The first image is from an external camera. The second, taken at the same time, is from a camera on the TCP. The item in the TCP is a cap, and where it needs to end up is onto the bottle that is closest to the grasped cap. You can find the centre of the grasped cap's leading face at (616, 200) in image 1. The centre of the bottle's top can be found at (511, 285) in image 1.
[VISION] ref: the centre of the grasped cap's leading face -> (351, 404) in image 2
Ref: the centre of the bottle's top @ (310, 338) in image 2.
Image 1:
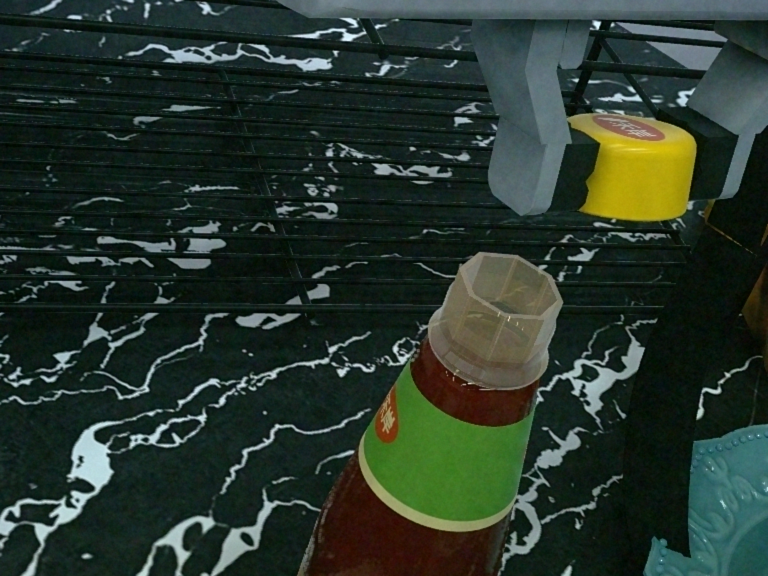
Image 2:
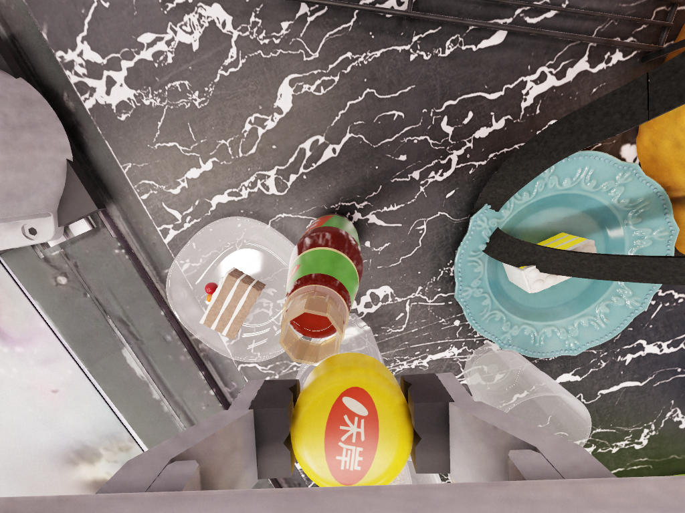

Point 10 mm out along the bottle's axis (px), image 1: (524, 252)
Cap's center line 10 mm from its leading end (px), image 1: (623, 157)
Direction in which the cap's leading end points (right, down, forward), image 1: [-0.09, 0.94, 0.34]
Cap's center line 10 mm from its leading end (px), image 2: (351, 421)
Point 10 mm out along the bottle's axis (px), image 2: (307, 353)
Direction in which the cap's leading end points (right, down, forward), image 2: [0.02, 0.08, 1.00]
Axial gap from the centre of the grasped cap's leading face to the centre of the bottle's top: 28.1 mm
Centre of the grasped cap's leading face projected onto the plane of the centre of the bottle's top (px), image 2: (350, 350)
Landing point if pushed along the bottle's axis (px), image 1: (575, 294)
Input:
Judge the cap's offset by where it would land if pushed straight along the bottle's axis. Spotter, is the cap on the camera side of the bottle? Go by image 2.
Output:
No
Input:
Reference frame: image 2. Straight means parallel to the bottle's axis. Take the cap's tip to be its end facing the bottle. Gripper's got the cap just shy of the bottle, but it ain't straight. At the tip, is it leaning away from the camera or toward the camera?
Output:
Away
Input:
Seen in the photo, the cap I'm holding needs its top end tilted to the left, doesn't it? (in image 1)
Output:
No
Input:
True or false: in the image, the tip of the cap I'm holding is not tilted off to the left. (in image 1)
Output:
True
